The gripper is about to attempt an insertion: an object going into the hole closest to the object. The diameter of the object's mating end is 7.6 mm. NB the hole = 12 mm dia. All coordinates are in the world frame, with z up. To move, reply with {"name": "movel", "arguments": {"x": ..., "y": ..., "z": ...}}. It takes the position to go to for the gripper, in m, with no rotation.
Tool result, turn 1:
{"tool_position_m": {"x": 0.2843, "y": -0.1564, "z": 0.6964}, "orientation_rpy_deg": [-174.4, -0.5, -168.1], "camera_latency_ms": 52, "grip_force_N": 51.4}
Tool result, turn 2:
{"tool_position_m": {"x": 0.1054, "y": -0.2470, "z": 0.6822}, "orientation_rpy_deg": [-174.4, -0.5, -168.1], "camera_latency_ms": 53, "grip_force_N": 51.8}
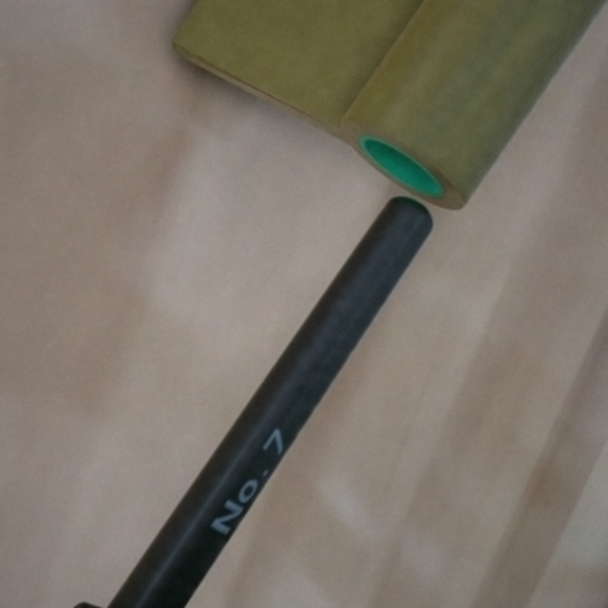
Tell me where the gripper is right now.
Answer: {"x": 0.1054, "y": -0.2470, "z": 0.6822}
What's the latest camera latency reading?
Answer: 53 ms
